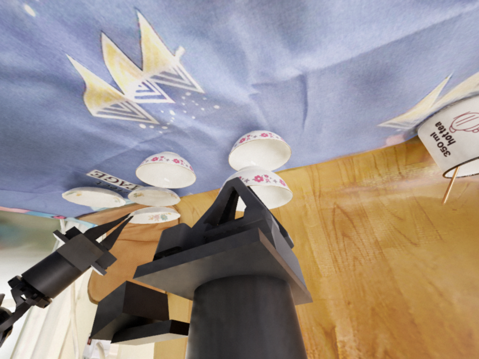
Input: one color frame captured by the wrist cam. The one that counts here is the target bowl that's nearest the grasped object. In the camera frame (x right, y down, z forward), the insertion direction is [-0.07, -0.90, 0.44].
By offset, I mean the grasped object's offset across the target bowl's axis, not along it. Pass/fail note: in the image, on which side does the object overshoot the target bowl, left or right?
Left

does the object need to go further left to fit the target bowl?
no

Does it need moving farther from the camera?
Yes.

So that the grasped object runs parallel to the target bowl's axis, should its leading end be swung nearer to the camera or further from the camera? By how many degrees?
nearer, 1°
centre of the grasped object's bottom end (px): (251, 173)
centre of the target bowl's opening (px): (259, 159)
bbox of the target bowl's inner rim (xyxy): [229, 139, 290, 173]
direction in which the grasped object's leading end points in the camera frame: [-0.03, -0.89, 0.45]
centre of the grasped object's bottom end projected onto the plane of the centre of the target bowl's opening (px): (249, 154)
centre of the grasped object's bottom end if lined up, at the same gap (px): (262, 177)
